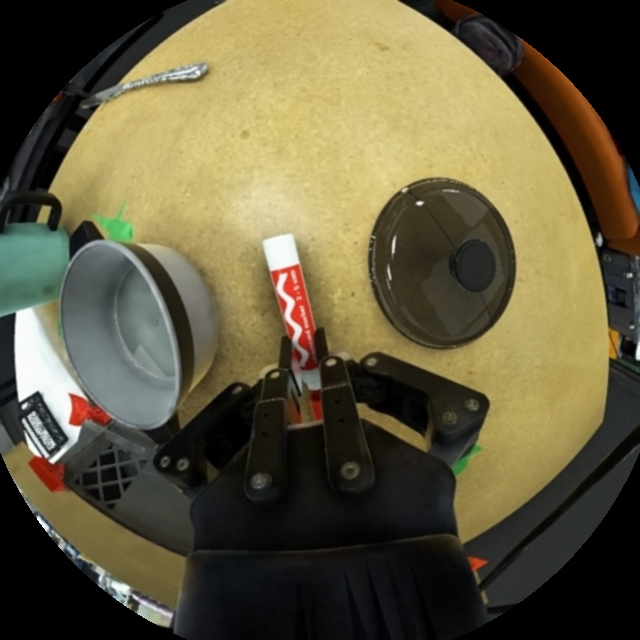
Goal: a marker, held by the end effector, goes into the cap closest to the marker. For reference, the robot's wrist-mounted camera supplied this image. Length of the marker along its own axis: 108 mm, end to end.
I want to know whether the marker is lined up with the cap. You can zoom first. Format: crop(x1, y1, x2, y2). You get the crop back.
crop(270, 330, 370, 430)
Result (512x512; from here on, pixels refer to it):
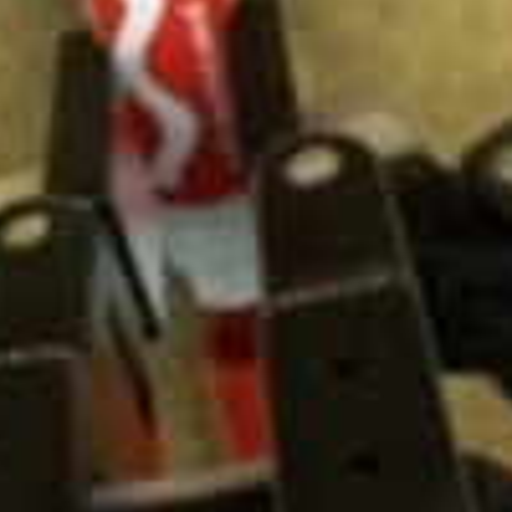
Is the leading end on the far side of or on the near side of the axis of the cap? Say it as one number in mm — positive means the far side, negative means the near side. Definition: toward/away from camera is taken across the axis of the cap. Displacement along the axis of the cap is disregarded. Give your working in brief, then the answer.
Leading end at (256, 338), cap at (258, 334)
Gap along the axis ≈ 0.5 mm
Pushed straight in, it lands at (256, 341)
Its miss has a component of 5.9 px to the near side
Scale that way ≈ 3.72 px/mm
Offset = 5.9 / 3.72 = 1.6 mm
Answer: -1.6
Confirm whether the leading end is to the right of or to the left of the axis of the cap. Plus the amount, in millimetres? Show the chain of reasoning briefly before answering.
Leading end at (256, 338), cap at (258, 334)
Gap along the axis ≈ 0.5 mm
Pushed straight in, it lands at (256, 341)
Its miss has a component of 3.4 px left
Scale that way ≈ 7.27 px/mm
Offset = 3.4 / 7.27 = 0.5 mm
Answer: left, 0.5 mm
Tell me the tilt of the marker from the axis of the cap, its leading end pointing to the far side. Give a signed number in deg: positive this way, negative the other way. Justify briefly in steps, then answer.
Leading end at (256, 338)
30 mm back along its center line: (202, 151)
If it were straight, that would be at (203, 143)
The difference has a component of 6.7 px to the near side
At about 2.95 px/mm, that's 6.7 / 2.95 = 2.3 mm
Its back end leans asin(2.3 / 30) = 4° that way, so its leading end points to the far side
Answer: 4
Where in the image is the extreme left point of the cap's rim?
(211, 347)
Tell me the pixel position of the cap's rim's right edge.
(305, 322)
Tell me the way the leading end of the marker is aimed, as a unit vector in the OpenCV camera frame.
[0.22, 0.92, 0.31]
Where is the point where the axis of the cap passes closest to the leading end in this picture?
(257, 331)
